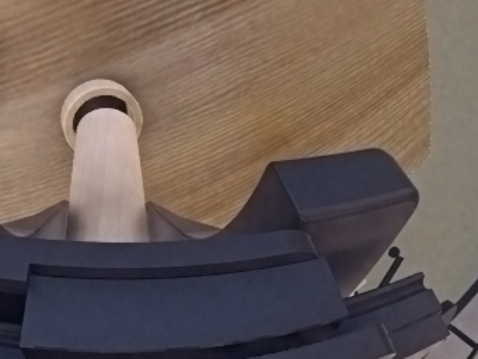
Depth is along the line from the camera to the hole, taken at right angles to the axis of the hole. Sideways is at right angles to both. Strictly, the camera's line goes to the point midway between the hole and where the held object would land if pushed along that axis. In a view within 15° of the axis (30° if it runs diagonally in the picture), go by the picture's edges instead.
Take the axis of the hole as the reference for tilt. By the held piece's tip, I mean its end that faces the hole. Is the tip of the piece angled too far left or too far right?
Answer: Too far right
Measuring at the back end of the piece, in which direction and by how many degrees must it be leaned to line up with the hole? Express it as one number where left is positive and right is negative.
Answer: -15°
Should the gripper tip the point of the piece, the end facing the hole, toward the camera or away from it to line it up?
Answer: Away from it
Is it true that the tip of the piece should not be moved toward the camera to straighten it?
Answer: Yes
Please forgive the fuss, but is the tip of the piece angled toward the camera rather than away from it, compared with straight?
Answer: Yes
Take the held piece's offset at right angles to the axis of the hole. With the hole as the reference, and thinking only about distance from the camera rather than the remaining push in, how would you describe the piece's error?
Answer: Further from the camera than the target
